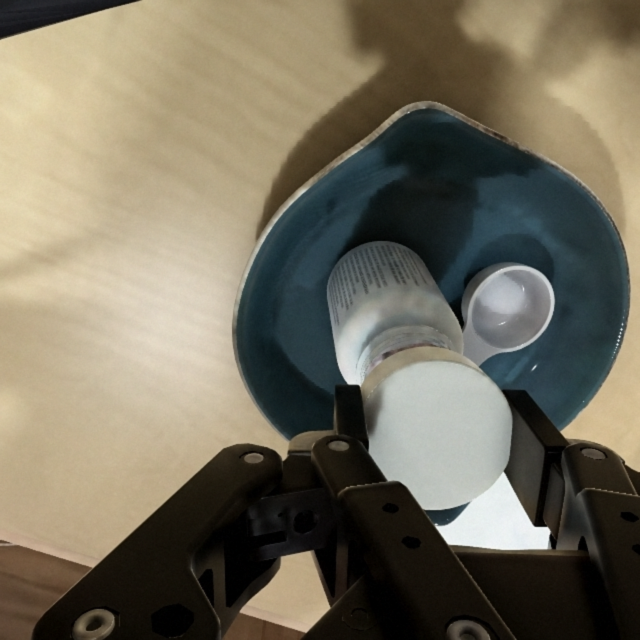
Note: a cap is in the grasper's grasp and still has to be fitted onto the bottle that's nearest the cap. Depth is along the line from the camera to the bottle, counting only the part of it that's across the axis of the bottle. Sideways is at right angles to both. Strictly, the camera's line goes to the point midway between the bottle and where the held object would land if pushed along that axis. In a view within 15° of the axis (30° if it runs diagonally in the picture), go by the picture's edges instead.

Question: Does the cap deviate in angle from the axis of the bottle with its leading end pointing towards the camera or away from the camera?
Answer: away
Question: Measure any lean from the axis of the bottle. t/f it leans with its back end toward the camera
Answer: true
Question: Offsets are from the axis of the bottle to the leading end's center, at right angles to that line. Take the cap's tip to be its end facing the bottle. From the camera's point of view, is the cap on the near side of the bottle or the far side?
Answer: The near side.
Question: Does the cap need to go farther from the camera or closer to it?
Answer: Farther from the camera, by 9 mm.
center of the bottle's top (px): (414, 387)
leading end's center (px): (425, 417)
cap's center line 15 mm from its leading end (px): (434, 434)
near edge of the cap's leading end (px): (400, 351)
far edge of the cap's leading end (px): (449, 480)
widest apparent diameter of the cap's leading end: 146 px
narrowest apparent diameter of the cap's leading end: 138 px
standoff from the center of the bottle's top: 28 mm
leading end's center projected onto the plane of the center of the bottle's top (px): (407, 367)
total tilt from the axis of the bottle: 19 degrees
